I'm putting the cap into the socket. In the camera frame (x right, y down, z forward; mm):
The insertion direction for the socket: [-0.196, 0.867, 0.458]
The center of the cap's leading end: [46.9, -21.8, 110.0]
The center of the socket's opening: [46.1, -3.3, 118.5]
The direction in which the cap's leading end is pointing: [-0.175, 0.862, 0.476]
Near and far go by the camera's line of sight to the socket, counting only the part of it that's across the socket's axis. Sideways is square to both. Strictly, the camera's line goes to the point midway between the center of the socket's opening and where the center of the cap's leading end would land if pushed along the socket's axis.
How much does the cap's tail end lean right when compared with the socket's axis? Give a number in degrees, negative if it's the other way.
-0.6
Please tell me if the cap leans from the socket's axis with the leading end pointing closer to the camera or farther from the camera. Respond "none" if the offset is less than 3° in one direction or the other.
none
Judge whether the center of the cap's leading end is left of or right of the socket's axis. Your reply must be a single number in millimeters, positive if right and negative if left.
-3.4
